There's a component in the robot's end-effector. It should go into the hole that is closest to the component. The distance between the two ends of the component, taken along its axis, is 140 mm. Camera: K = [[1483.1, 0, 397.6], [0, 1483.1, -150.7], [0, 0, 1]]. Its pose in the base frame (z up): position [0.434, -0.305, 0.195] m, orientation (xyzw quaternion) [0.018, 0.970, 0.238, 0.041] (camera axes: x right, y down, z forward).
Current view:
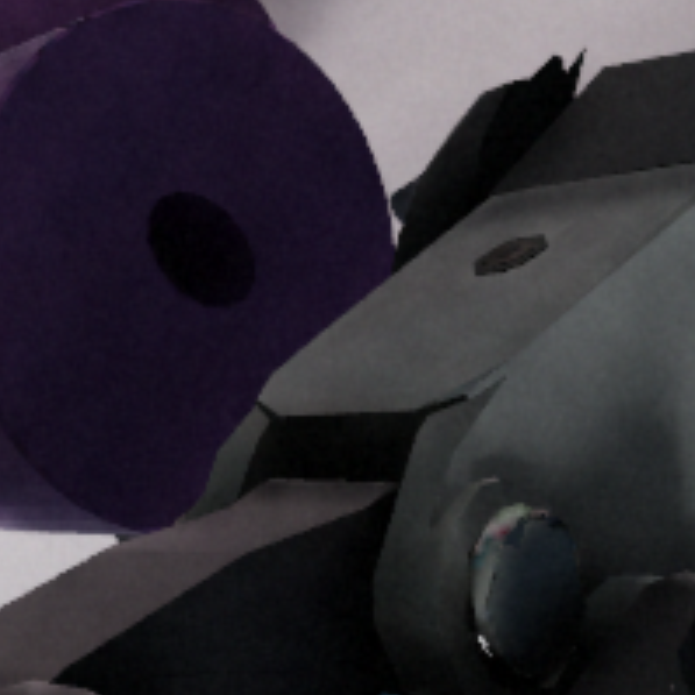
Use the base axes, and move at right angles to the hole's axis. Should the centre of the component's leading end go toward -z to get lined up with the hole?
no
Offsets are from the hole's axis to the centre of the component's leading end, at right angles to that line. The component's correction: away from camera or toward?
Toward the camera.
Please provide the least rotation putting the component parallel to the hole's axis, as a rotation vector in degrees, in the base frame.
[0, 2, 2]
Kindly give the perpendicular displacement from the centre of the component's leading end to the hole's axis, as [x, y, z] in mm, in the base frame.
[6.2, -3.6, 5.8]
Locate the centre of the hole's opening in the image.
(202,249)
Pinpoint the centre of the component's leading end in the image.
(405,211)
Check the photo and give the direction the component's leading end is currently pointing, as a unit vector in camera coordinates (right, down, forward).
[-0.70, 0.28, 0.66]
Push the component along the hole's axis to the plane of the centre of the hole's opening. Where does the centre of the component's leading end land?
(271,237)
